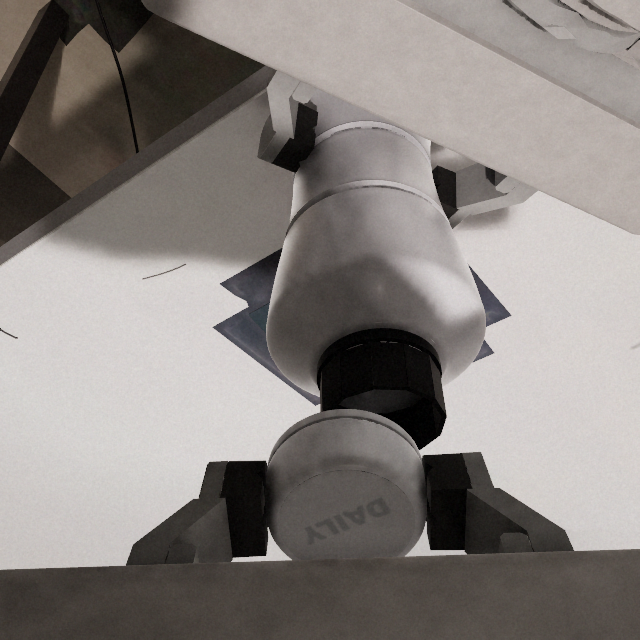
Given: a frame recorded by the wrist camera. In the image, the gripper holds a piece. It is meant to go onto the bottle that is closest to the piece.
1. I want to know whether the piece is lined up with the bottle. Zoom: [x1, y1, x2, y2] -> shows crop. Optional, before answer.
[150, 240, 510, 600]
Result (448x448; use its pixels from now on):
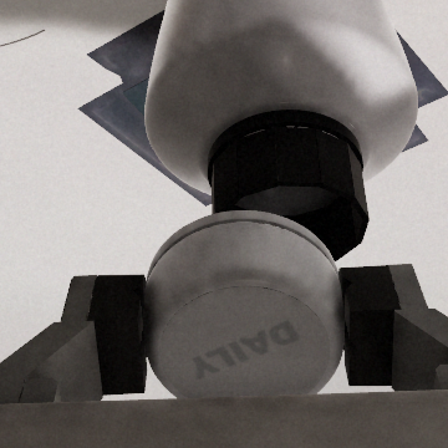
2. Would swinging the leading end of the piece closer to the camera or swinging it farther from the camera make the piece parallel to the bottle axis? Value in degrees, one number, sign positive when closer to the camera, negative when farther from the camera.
+19
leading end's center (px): (242, 288)
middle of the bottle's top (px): (289, 229)
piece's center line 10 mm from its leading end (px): (243, 321)
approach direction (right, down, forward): [-0.01, -0.74, 0.68]
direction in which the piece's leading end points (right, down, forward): [0.01, -0.47, 0.88]
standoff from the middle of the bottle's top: 14 mm
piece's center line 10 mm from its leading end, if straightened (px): (244, 331)
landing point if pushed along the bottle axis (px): (240, 230)
